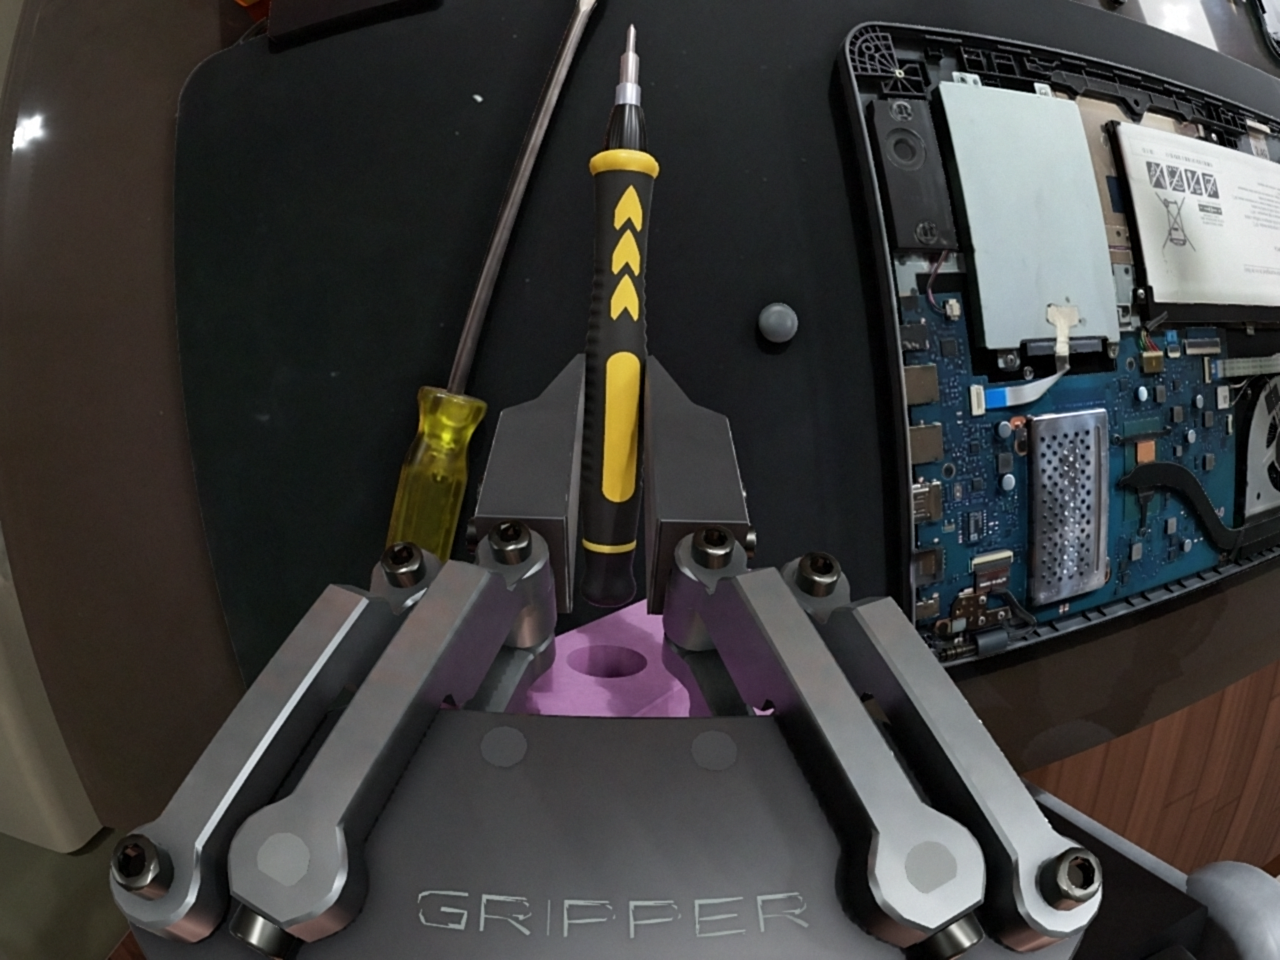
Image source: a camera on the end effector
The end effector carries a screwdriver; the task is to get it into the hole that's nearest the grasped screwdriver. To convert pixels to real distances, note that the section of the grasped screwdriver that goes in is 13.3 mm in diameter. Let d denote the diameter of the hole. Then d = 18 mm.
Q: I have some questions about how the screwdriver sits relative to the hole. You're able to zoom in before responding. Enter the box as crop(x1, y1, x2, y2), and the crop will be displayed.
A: crop(430, 340, 850, 760)
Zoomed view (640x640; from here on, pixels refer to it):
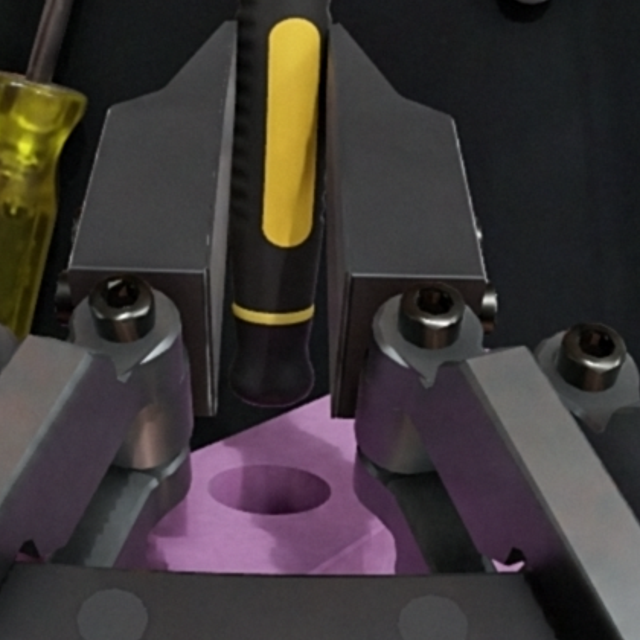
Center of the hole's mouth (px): (269, 488)
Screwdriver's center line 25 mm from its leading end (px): (275, 235)
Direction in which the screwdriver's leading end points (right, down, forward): [-0.04, 0.98, 0.21]

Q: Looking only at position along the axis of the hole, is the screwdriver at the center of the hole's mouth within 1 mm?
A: No
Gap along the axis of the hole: 11.1 mm

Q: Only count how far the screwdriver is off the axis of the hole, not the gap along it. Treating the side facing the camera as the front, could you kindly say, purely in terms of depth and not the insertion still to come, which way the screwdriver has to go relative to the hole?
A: Toward the front

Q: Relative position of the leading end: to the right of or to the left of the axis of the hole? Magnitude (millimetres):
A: Left, 0.4 mm

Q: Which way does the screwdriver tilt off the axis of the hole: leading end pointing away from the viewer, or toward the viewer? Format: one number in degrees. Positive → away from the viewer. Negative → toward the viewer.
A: 5
